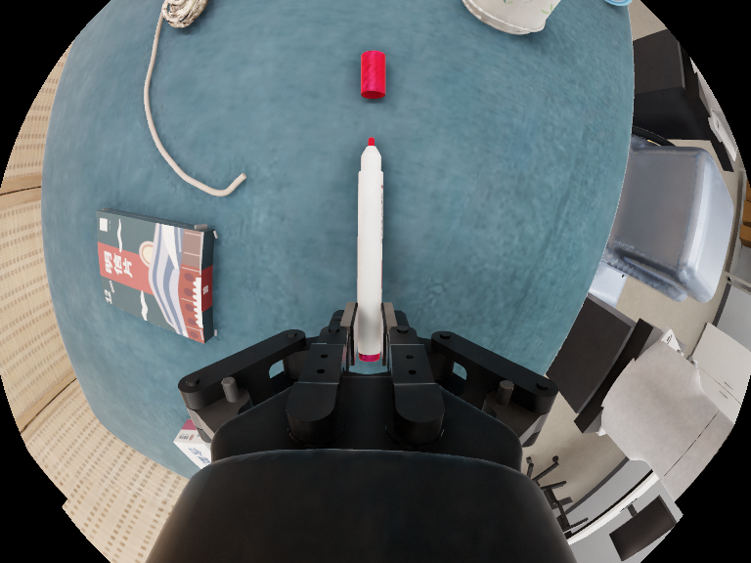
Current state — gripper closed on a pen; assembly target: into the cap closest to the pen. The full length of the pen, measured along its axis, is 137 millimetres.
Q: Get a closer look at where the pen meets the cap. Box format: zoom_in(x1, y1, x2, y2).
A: zoom_in(310, 70, 450, 210)
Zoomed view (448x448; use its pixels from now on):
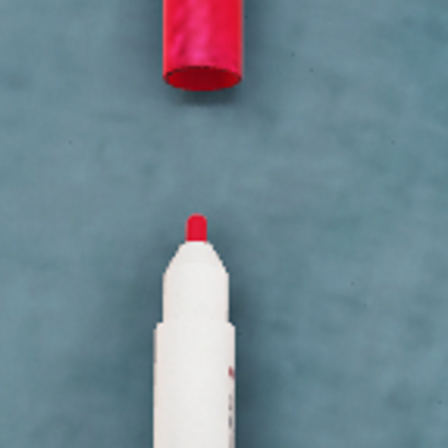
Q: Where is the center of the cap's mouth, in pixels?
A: (202, 79)
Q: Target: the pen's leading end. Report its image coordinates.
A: (196, 216)
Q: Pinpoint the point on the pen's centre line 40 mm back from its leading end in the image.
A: (194, 409)
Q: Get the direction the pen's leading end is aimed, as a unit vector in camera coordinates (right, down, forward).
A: [0.01, -1.00, -0.07]
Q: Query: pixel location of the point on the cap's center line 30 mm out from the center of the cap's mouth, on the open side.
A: (202, 217)
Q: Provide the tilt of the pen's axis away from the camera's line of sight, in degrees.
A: 63°
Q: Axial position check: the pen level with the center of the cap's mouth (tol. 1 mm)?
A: no
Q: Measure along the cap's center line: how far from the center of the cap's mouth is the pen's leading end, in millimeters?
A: 30.1 mm
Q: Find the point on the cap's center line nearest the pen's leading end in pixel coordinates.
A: (202, 218)
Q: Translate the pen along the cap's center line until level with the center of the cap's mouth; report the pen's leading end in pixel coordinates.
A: (197, 76)
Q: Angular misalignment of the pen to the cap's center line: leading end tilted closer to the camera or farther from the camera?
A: farther
